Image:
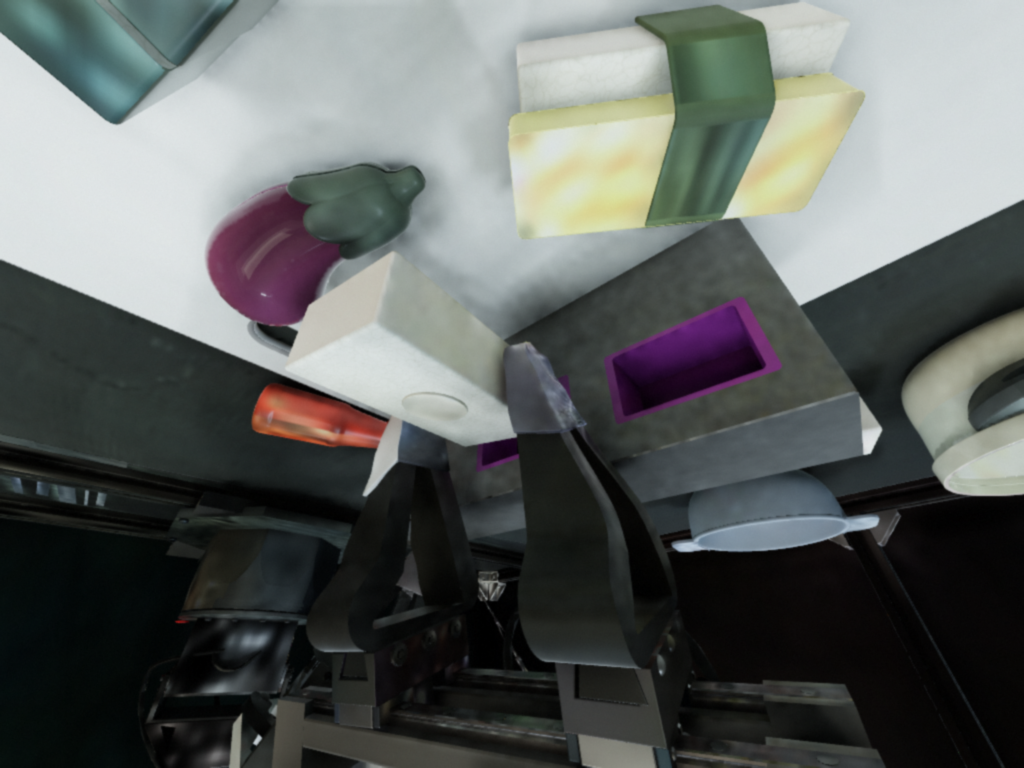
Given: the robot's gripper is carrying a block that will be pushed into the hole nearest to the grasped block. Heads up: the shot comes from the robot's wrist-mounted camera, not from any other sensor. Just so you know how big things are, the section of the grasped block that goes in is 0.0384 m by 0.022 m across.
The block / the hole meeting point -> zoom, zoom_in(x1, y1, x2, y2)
zoom_in(290, 140, 720, 570)
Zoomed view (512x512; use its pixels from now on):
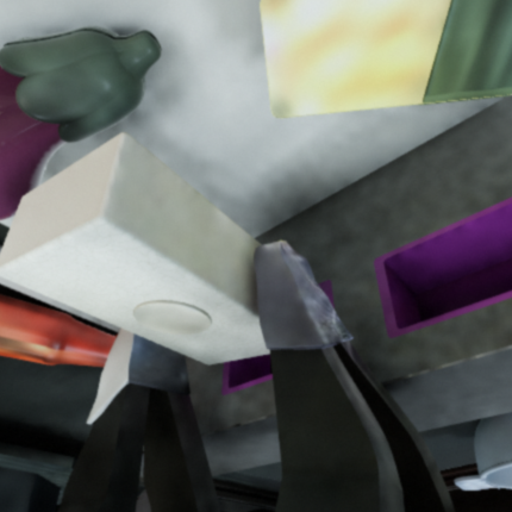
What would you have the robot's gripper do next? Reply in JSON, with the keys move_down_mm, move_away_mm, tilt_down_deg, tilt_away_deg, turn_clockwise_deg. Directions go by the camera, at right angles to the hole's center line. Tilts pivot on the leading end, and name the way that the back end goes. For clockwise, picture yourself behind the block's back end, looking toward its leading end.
{"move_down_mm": 0.3, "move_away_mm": 1.5, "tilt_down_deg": -1, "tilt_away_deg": 7, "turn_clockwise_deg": -7}
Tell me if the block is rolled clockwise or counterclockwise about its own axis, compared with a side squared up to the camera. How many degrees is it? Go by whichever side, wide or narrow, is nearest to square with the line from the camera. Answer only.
35° counterclockwise
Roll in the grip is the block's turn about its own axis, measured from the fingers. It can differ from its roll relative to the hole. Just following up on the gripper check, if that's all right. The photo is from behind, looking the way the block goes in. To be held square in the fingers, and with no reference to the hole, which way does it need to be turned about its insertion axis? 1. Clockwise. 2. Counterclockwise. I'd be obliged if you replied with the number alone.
2
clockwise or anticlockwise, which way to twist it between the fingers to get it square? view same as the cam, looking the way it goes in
anticlockwise
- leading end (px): (256, 325)
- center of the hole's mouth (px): (274, 338)
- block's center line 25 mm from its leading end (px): (205, 294)
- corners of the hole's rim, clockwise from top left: (231, 327), (323, 286), (330, 353), (228, 388)
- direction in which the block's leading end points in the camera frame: [0.57, 0.40, 0.72]
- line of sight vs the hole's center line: 47°
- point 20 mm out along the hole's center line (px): (236, 313)
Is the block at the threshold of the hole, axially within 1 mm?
no
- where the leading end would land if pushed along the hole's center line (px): (278, 339)
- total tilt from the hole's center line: 7°
